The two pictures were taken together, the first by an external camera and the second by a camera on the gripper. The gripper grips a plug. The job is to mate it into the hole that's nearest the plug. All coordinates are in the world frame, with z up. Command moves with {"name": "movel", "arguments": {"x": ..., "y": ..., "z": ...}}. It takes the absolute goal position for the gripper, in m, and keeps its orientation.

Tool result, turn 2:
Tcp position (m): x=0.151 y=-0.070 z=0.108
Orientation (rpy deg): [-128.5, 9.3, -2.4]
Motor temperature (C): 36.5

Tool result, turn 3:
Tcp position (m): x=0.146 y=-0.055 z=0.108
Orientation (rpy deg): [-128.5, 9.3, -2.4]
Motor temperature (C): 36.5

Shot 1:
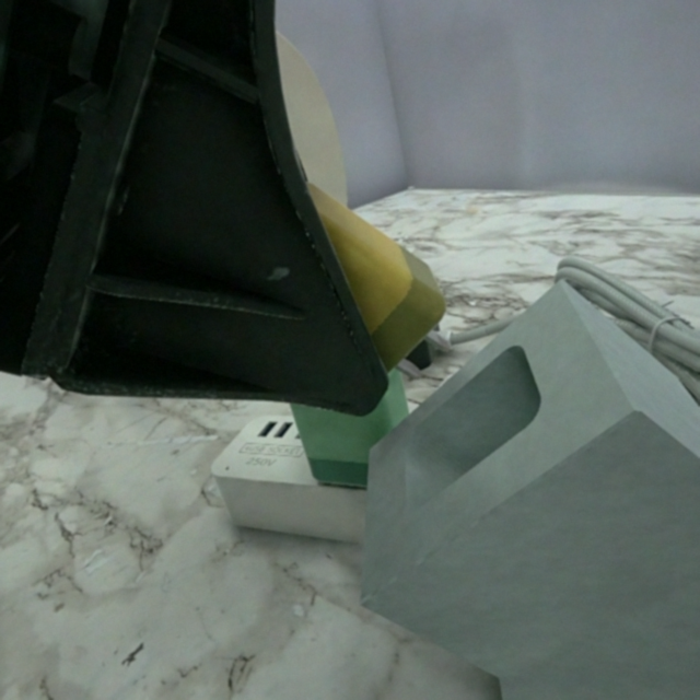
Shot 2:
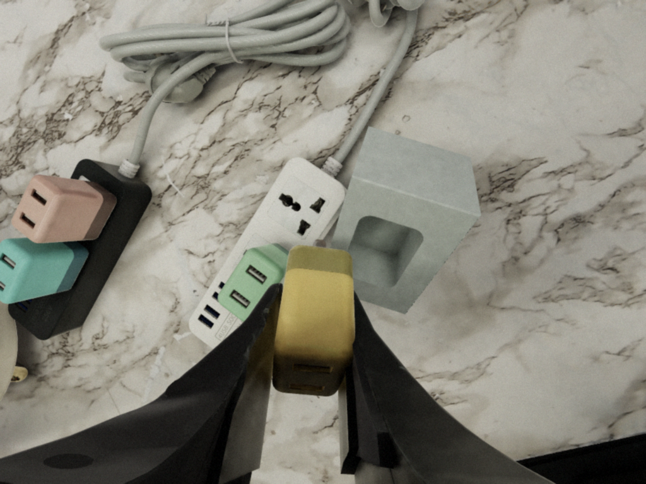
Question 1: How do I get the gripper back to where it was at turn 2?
{"name": "movel", "arguments": {"x": 0.151, "y": -0.070, "z": 0.108}}
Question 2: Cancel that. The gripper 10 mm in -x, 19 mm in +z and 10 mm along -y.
{"name": "movel", "arguments": {"x": 0.136, "y": -0.065, "z": 0.127}}
